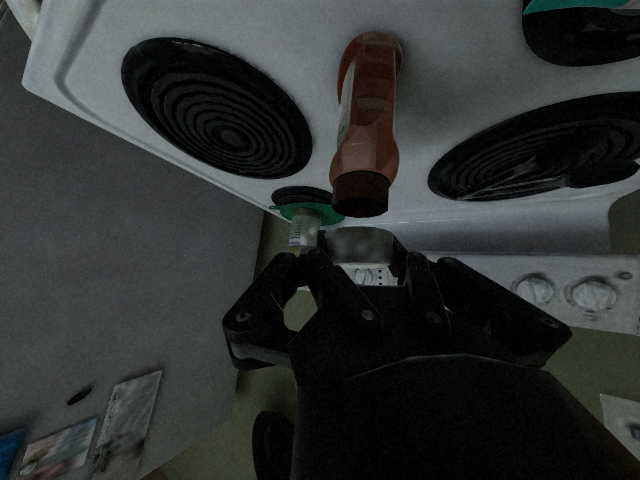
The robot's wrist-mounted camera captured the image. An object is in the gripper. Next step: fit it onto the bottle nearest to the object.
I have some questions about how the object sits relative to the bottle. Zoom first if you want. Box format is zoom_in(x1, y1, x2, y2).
zoom_in(300, 150, 430, 280)
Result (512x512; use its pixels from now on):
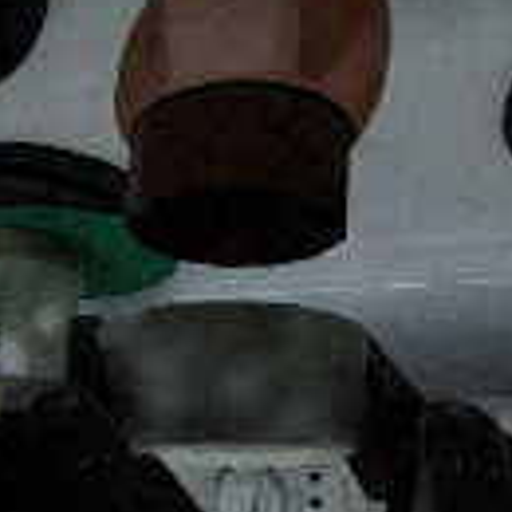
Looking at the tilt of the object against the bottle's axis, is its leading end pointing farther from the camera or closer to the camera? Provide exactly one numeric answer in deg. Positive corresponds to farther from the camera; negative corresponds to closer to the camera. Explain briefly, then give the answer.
If it were straight, the object would be seen about 76° from end-on
It's seen about 75° from end-on
Its tail end leans 76 - 75 = 1° closer to the camera, so its leading end points farther from the camera
Answer: 1
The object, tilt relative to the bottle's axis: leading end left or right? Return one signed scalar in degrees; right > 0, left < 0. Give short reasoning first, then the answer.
Leading end at [226, 339]
20 mm back along its center line: [226, 436]
If it were straight, that would be at [220, 435]
The difference has a component of 6.2 px right
At about 5.08 px/mm, that's 6.2 / 5.08 = 1.2 mm
Its tail end leans asin(1.2 / 20) = 3° that way, so its leading end points left
Answer: -3
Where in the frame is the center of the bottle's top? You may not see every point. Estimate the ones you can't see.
[233, 232]
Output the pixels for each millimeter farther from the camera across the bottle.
1.7
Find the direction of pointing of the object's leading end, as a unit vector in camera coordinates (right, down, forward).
[0.05, -0.97, 0.23]
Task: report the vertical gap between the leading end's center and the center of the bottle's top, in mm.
24.8
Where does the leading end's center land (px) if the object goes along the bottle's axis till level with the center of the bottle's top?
[233, 226]
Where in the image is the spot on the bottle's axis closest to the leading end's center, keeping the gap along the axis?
[226, 342]
